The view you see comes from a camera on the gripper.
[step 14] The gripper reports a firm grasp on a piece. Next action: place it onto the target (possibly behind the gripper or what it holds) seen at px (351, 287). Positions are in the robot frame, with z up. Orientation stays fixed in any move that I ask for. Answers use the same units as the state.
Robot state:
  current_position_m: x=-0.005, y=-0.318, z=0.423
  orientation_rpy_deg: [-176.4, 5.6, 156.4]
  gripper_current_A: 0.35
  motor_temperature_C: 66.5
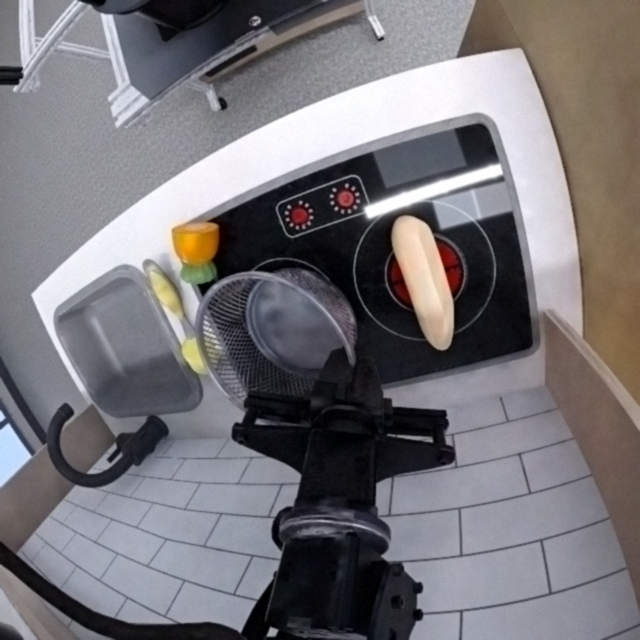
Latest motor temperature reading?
66.5 C
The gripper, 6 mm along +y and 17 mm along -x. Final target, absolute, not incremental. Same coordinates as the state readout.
x=-0.022, y=-0.312, z=0.423
